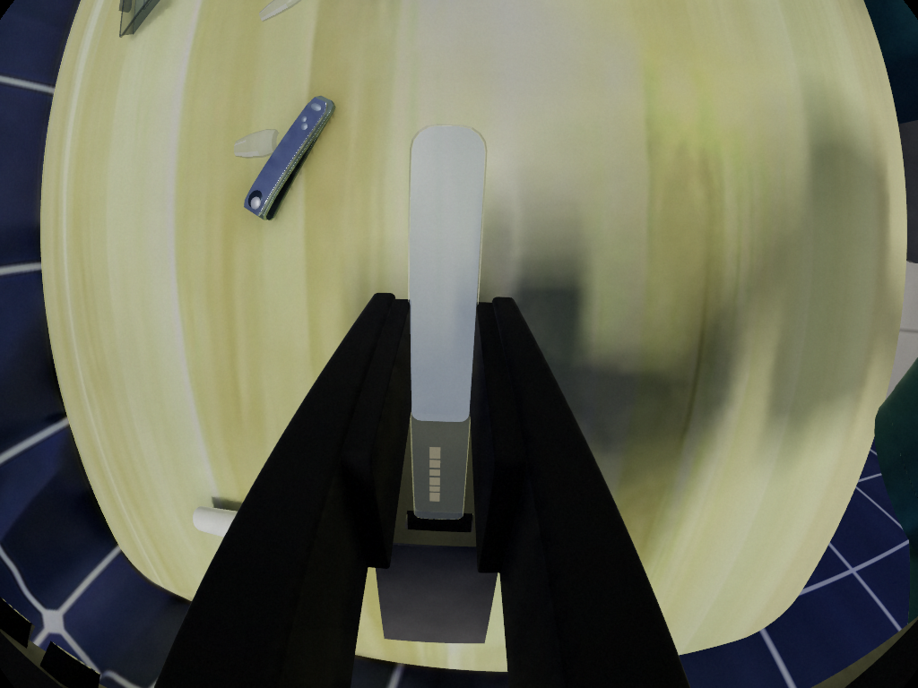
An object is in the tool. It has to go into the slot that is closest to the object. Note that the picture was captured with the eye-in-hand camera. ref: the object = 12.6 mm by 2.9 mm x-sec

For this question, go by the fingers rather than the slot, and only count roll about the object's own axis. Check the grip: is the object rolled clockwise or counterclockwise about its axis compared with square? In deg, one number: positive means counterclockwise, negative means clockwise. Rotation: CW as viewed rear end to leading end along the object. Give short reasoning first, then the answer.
Across its leading end, its midline runs from (414, 514) to (462, 516)
Square in the fingers, that would run from (414, 514) to (462, 516)
So it's rolled about 0°
Answer: 0
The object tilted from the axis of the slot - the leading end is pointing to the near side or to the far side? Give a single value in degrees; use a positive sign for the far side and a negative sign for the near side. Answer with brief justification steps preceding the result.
If it were straight, the object would be seen about 51° from end-on
It's seen about 40° from end-on
Its rear end leans 51 - 40 = 11° to the near side, so its leading end points to the far side
Answer: +11
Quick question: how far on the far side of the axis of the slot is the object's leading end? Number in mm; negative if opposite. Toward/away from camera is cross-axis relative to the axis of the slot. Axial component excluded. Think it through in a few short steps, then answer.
Leading end at (438, 515), slot at (439, 521)
Gap along the axis ≈ 0.7 mm
Pushed straight in, it lands at (438, 517)
Its miss has a component of 3.7 px to the far side
Scale that way ≈ 2.39 px/mm
Offset = 3.7 / 2.39 = 1.5 mm
Answer: +1.5
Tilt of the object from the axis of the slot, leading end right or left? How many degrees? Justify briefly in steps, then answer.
Leading end at (438, 515)
50 mm back along its center line: (442, 341)
If it were straight, that would be at (446, 326)
The difference has a component of 3.5 px left
At about 5.0 px/mm, that's 3.5 / 5.0 = 0.7 mm
Its rear end leans asin(0.7 / 50) = 1° that way, so its leading end points right
Answer: right, 1°
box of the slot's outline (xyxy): [404, 510, 473, 532]
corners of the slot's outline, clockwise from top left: (407, 510), (472, 513), (473, 532), (404, 529)
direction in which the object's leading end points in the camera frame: [-0.04, 0.91, 0.42]
